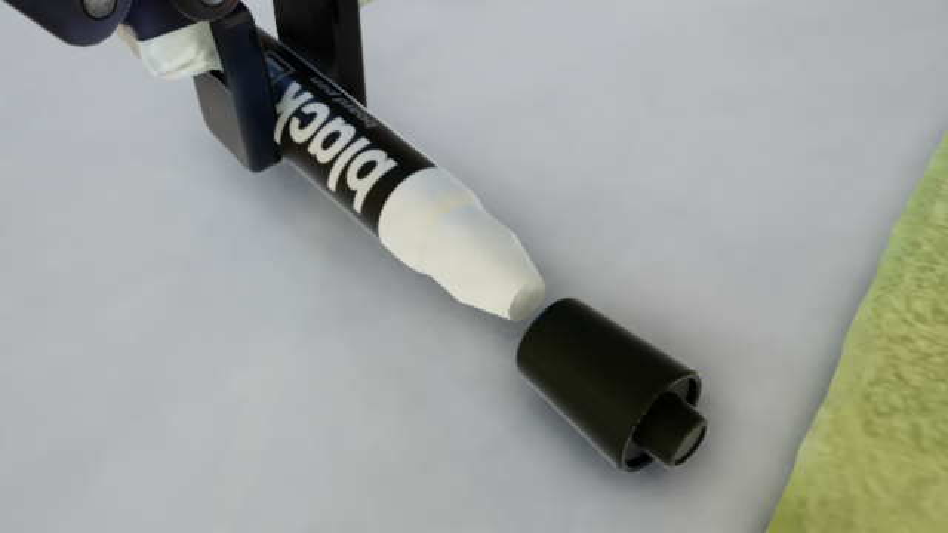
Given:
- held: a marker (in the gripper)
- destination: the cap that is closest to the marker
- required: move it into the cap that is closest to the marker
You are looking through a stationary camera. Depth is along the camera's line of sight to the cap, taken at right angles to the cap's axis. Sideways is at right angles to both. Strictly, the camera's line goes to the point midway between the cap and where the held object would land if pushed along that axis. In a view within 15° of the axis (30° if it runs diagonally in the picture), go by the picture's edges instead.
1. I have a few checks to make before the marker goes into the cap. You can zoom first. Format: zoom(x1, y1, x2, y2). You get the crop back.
zoom(310, 150, 590, 430)
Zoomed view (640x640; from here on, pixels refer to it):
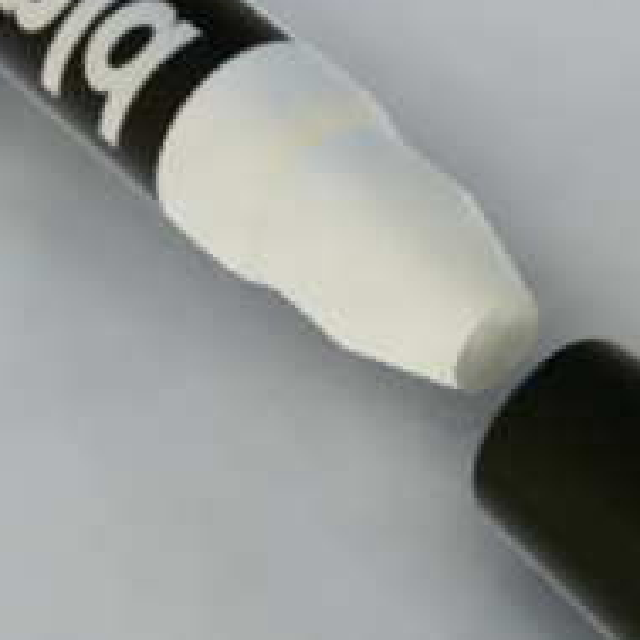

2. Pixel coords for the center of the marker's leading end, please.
x=497, y=345

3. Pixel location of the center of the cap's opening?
x=551, y=430

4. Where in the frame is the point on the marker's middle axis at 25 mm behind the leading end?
x=276, y=163

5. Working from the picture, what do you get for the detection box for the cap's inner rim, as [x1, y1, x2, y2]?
[474, 341, 624, 517]

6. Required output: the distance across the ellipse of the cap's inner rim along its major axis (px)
209

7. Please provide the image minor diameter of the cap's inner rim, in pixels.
97

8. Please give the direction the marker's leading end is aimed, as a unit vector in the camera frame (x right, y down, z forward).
[0.64, 0.54, -0.54]

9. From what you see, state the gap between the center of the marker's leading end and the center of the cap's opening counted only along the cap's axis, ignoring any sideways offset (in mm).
5.7

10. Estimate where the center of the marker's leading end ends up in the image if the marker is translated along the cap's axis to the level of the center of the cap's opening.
x=554, y=389

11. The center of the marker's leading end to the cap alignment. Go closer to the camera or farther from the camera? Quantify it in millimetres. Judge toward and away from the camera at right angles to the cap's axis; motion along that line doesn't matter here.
3.3 mm farther

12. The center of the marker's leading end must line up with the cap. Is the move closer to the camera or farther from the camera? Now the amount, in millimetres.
3.3 mm farther

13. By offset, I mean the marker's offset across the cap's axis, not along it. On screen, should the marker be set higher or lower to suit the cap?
lower

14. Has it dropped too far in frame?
No

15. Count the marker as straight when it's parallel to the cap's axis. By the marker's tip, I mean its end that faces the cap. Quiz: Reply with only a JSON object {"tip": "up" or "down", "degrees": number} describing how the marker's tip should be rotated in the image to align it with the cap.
{"tip": "up", "degrees": 2}

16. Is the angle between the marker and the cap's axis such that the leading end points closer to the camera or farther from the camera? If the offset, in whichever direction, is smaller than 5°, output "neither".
neither
